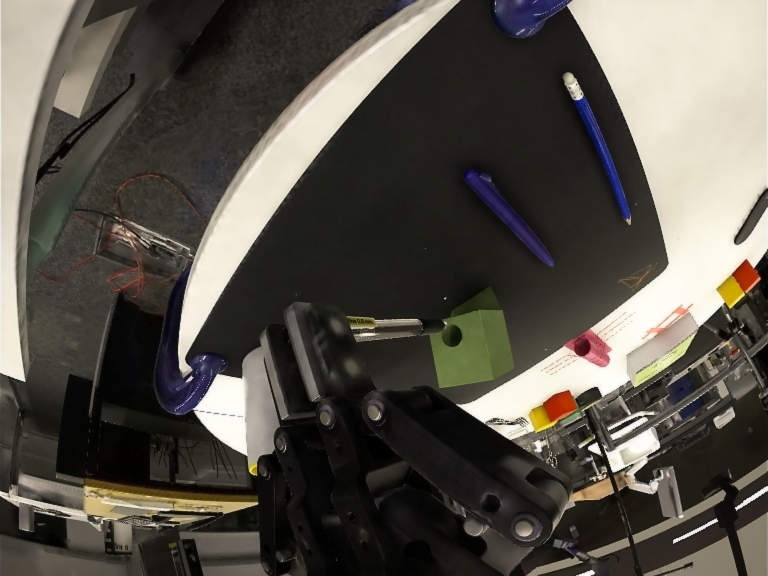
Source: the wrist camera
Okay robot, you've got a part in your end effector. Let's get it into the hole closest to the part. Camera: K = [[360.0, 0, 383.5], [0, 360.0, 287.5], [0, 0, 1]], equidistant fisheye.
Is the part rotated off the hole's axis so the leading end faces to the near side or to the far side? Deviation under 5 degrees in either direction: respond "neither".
neither

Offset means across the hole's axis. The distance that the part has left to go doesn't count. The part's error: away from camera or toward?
Away from the camera.

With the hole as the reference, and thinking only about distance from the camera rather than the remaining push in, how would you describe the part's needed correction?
Closer to the camera
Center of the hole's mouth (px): (451,335)
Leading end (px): (445,325)
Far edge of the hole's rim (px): (441,336)
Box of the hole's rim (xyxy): [441, 324, 462, 347]
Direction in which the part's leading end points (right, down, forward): [0.58, 0.06, 0.82]
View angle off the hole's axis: 25 degrees
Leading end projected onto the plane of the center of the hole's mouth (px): (448,324)
